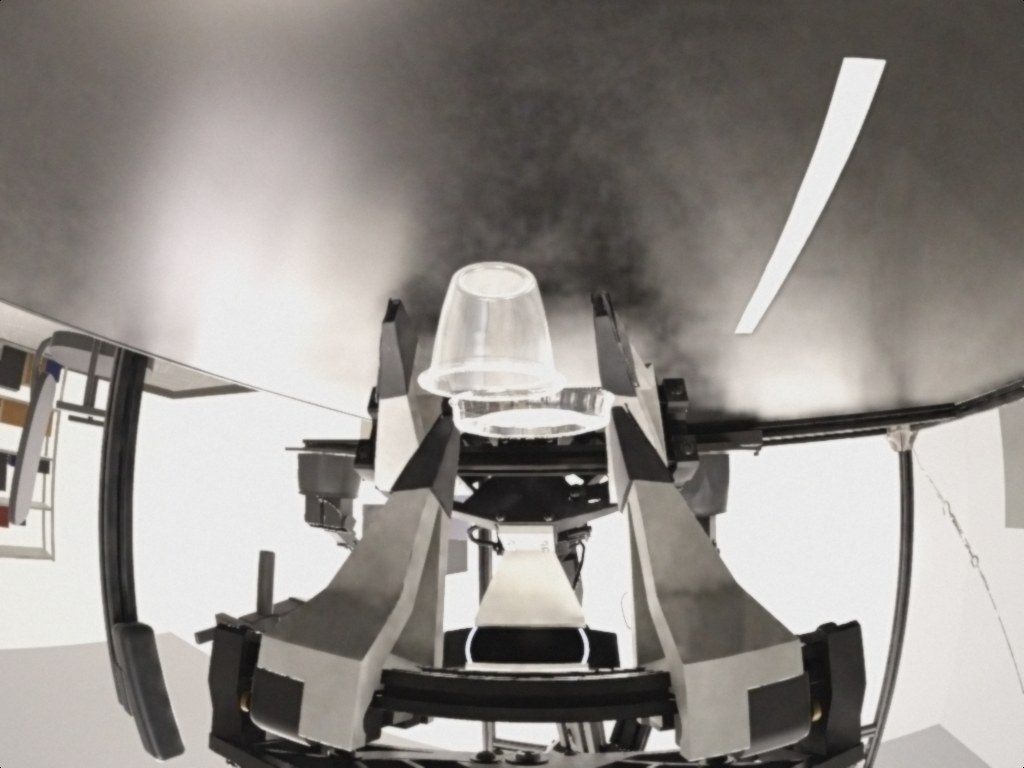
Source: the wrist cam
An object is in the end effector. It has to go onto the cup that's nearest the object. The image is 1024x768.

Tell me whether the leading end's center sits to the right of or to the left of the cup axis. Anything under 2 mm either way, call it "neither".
right
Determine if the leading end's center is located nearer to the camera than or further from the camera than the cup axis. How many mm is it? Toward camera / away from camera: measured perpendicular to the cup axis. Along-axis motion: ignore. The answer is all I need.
3.8 mm nearer
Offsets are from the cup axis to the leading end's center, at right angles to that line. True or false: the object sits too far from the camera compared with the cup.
False
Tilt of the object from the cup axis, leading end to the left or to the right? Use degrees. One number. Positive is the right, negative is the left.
-1
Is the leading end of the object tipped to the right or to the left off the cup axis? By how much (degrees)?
1° left
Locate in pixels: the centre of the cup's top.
(491, 387)
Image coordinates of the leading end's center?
(531, 402)
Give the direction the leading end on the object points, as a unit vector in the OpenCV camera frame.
[-0.02, -0.97, 0.24]
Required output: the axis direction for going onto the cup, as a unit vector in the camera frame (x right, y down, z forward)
[0.00, -0.97, 0.23]
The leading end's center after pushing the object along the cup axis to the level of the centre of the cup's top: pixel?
(531, 384)
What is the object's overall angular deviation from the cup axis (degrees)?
1
